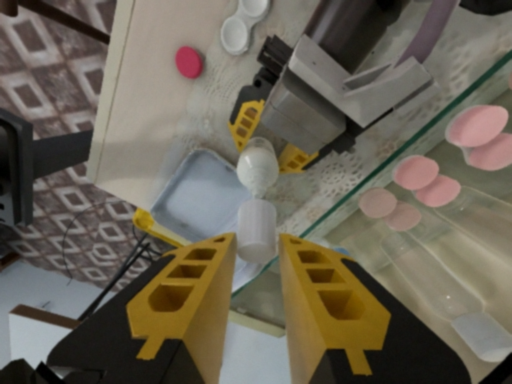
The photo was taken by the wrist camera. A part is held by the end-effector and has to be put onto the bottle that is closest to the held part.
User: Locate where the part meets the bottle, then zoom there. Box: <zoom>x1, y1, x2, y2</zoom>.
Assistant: <zoom>200, 170, 300, 270</zoom>
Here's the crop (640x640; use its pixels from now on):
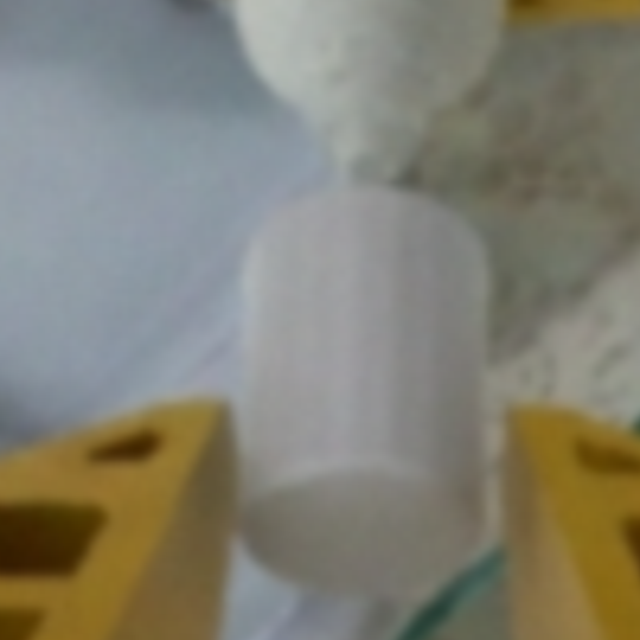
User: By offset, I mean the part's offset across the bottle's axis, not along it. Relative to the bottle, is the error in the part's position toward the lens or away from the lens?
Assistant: Toward the lens
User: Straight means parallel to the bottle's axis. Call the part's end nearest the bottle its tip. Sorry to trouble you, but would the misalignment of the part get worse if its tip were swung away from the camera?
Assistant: No
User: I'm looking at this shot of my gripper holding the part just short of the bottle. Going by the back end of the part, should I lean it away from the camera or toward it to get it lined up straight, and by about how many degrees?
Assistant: Toward the camera, 9°
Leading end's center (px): (366, 272)
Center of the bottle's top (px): (367, 168)
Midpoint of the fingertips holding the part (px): (363, 444)
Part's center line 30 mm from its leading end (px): (360, 540)
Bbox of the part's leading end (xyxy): [246, 180, 487, 351]
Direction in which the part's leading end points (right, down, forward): [0.02, -0.62, 0.78]
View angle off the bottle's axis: 31°
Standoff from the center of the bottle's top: 23 mm
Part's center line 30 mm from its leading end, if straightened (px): (358, 503)
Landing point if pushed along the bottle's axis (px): (369, 157)
